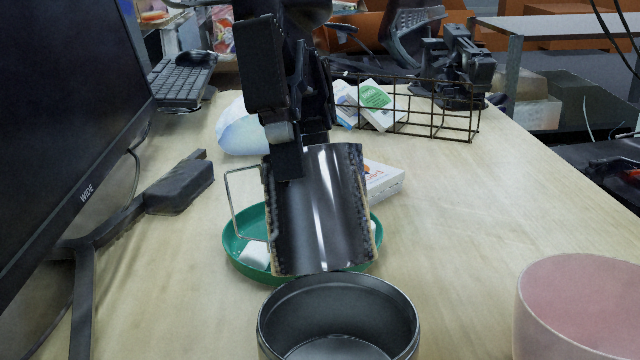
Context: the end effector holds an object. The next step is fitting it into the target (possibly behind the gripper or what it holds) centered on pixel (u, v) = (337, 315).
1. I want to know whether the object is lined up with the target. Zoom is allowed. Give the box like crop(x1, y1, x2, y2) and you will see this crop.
crop(180, 50, 490, 360)
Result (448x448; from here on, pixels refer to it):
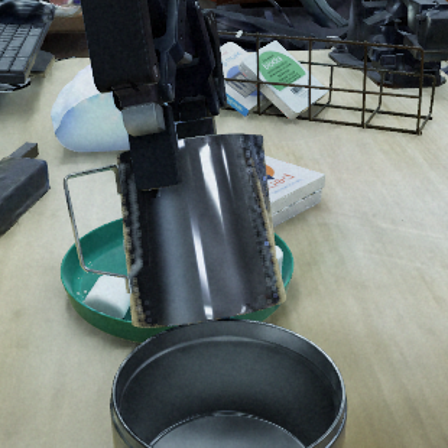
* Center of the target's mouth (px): [227, 383]
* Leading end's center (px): [209, 311]
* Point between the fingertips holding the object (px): [186, 200]
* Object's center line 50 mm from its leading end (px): [193, 214]
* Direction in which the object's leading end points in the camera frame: [0.16, 0.99, -0.04]
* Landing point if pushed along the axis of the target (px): [210, 346]
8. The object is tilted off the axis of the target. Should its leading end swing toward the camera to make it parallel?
No
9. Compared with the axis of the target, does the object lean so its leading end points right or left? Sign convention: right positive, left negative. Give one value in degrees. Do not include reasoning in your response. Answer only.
9
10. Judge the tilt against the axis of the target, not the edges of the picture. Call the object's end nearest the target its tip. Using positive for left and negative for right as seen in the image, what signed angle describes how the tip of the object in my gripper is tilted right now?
-9°
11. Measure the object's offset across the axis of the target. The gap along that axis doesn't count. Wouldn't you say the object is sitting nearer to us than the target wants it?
No
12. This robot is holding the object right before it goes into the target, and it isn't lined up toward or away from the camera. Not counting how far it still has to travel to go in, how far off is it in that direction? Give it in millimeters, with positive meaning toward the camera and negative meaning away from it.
-29.9 mm
